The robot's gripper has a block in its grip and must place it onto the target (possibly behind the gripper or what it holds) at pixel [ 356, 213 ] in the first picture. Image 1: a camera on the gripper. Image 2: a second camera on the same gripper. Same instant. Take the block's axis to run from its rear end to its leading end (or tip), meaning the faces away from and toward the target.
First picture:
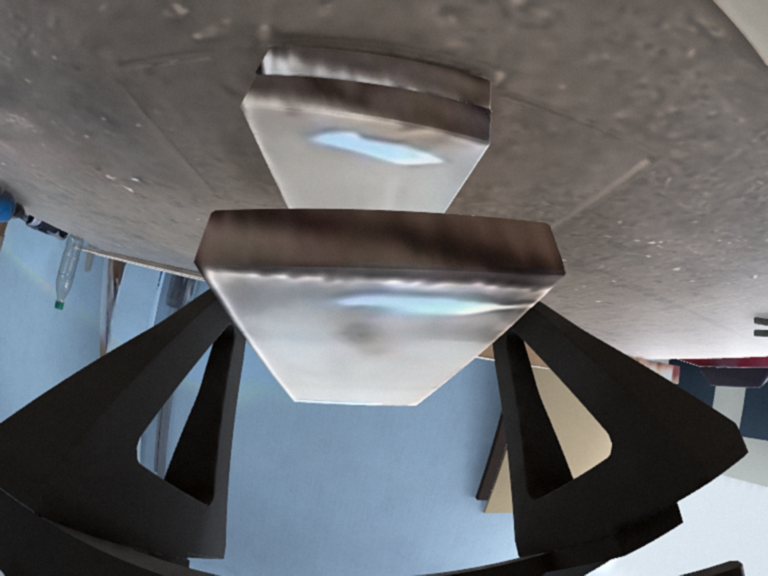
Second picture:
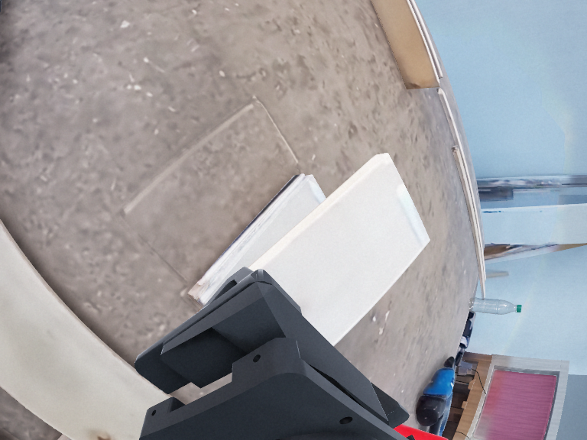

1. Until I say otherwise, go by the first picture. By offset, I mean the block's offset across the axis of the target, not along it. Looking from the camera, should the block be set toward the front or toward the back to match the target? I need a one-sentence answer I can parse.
It should be set toward the back.
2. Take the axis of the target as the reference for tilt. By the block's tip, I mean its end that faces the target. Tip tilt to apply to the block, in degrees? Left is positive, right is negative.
-9°
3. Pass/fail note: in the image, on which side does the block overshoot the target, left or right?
Right
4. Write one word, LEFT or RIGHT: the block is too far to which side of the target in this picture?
RIGHT
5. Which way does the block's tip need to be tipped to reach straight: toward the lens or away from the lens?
Toward the lens, by 21°.
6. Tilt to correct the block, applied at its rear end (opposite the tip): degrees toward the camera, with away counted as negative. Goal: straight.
-21°
